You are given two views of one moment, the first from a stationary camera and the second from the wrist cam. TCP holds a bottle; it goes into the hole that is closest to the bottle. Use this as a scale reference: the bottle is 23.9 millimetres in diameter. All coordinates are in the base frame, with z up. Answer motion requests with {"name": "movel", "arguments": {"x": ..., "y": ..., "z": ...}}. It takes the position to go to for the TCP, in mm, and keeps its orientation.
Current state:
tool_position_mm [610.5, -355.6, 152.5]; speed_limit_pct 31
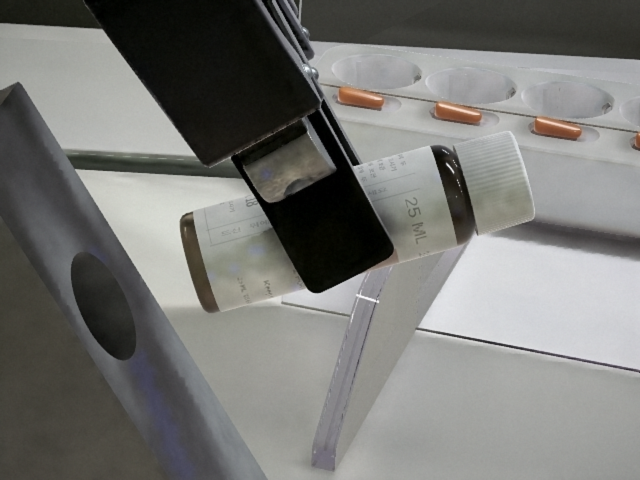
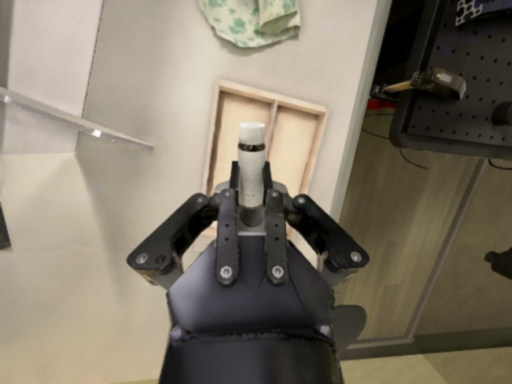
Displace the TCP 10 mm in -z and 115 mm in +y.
{"name": "movel", "arguments": {"x": 610.5, "y": -240.6, "z": 142.5}}
